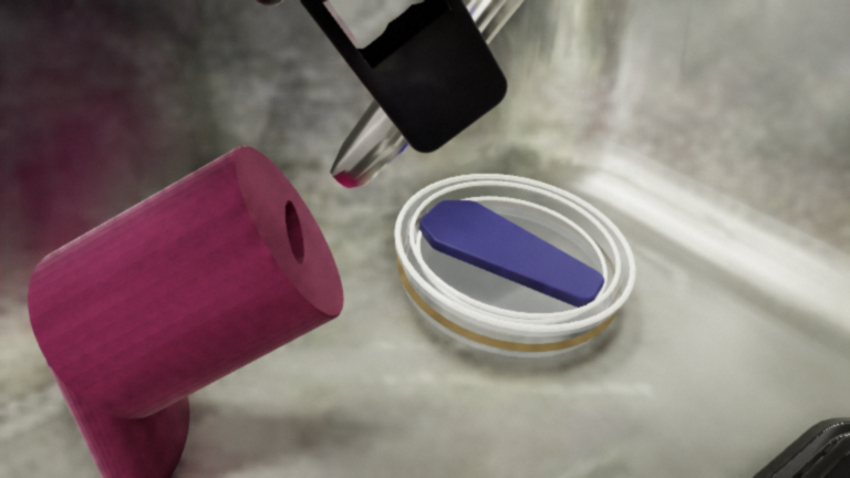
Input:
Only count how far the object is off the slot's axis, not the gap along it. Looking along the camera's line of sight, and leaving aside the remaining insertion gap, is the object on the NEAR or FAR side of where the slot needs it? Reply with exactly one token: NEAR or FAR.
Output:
NEAR
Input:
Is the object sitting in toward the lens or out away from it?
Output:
in
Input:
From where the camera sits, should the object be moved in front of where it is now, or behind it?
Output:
behind
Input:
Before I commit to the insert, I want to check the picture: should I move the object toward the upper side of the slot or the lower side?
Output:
Move it toward the lower side in the picture.
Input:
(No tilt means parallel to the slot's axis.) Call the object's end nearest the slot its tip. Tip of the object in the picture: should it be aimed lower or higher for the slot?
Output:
higher
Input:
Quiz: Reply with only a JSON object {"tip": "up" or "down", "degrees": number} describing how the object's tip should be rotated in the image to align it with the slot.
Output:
{"tip": "up", "degrees": 18.9}
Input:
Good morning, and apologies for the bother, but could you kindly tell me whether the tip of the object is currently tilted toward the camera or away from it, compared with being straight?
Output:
Away
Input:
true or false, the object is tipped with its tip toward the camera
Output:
false
